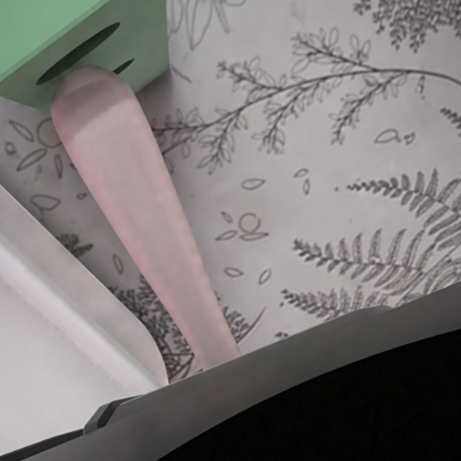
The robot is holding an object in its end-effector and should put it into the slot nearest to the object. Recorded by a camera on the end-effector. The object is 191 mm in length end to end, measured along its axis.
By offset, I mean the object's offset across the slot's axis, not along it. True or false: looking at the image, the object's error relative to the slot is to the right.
False
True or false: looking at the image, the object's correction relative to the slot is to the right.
True
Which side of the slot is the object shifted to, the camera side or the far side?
The far side, 2.9 mm.
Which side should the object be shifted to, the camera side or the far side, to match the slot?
The camera side, 2.9 mm.
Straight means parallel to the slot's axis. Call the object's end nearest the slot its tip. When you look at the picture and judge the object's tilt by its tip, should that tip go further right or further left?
The tip should go further left.
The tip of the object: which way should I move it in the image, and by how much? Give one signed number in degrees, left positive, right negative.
11°
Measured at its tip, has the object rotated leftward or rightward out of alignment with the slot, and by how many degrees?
Rightward, 11°
